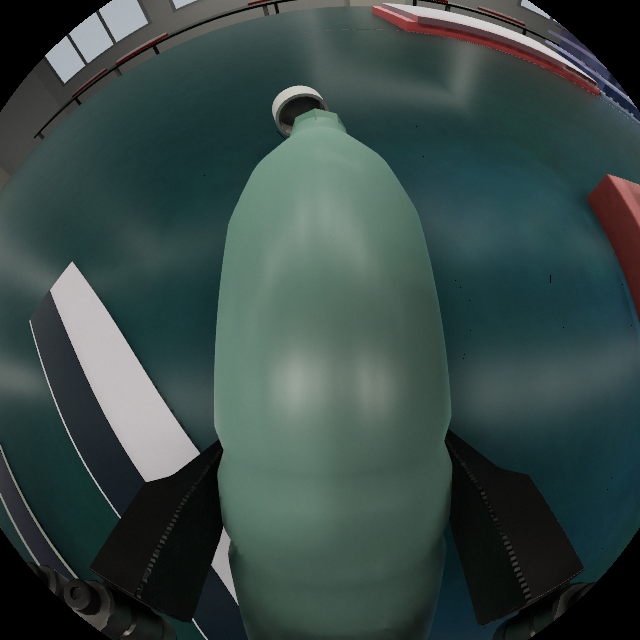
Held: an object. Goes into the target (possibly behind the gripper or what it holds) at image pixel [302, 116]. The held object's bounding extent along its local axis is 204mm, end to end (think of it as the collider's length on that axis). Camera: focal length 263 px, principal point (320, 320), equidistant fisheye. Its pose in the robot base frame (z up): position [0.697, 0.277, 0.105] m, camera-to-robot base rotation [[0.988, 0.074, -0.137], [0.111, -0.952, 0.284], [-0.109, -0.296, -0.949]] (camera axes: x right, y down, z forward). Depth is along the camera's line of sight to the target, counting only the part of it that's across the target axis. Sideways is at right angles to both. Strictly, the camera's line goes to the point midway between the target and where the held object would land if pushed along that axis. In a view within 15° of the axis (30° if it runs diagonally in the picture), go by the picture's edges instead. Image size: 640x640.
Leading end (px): (318, 130)
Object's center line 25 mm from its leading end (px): (320, 163)
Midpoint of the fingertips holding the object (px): (335, 432)
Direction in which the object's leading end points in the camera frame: [-0.04, -0.96, 0.28]
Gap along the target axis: 31.6 mm
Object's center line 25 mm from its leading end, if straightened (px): (334, 159)
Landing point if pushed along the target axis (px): (303, 105)
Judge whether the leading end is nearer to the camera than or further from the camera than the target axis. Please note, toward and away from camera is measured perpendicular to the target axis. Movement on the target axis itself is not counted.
Nearer
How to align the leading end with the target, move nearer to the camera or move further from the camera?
Further
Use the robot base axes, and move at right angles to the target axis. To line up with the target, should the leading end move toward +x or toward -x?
-x
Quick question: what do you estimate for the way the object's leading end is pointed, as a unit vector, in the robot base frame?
[-0.14, 0.99, 0.02]
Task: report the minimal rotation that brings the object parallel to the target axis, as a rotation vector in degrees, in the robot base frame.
[-1, -1, 13]
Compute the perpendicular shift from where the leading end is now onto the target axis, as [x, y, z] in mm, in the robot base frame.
[-1.2, -0.5, -7.2]
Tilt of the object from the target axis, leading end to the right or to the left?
Right
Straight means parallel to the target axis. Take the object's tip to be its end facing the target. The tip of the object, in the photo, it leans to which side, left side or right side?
right
